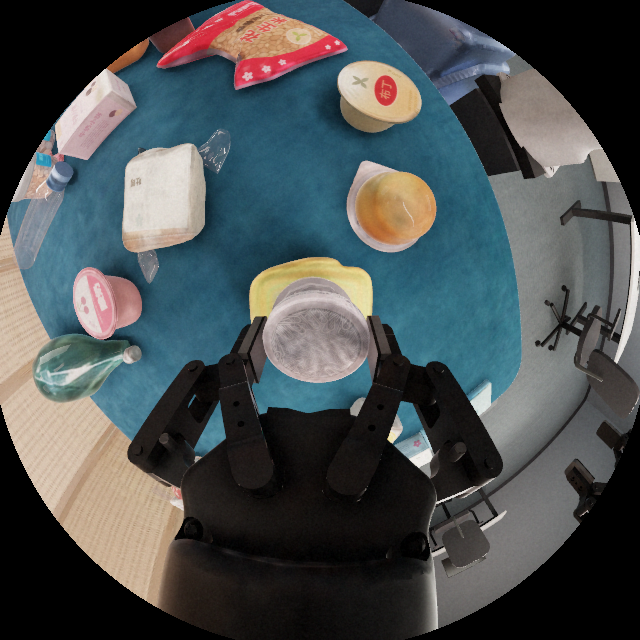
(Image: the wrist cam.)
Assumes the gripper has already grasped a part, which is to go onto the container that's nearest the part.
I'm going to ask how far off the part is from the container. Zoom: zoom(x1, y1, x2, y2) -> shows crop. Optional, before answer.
zoom(230, 230, 390, 390)
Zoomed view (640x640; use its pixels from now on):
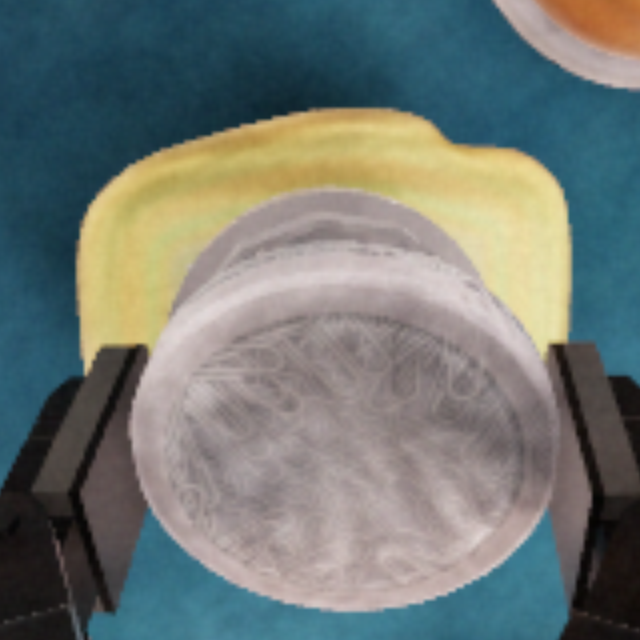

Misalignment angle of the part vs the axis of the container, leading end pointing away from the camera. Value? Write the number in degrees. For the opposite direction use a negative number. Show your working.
If it were straight, the part would be seen about 25° from end-on
It's seen about 37° from end-on
Its rear end leans 37 - 25 = 12° further from the camera, so its leading end points nearer to the camera
Final answer: -12

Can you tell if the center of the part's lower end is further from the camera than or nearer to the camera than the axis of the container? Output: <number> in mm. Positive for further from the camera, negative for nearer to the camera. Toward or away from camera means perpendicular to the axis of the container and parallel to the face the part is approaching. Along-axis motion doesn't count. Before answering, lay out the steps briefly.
Leading end at (346, 428), container at (337, 375)
Gap along the axis ≈ 24.4 mm
Pushed straight on, it lands at (333, 371)
Its miss has a component of 5.0 px nearer to the camera
Scale that way ≈ 5.31 px/mm
Offset = 5.0 / 5.31 = 0.9 mm
Final answer: -0.9

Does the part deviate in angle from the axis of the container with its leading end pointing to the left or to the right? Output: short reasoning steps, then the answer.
Leading end at (346, 428)
10 mm back along its center line: (343, 471)
If it were straight, that would be at (353, 457)
The difference has a component of 12.4 px to the left
At about 7.08 px/mm, that's 12.4 / 7.08 = 1.8 mm
Its rear end leans asin(1.8 / 10) = 10° that way, so its leading end points to the right
Final answer: right

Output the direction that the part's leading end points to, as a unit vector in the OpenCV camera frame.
[0.03, -0.54, 0.84]

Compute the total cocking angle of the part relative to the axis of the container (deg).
15°

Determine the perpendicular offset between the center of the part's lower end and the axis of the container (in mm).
1.0 mm
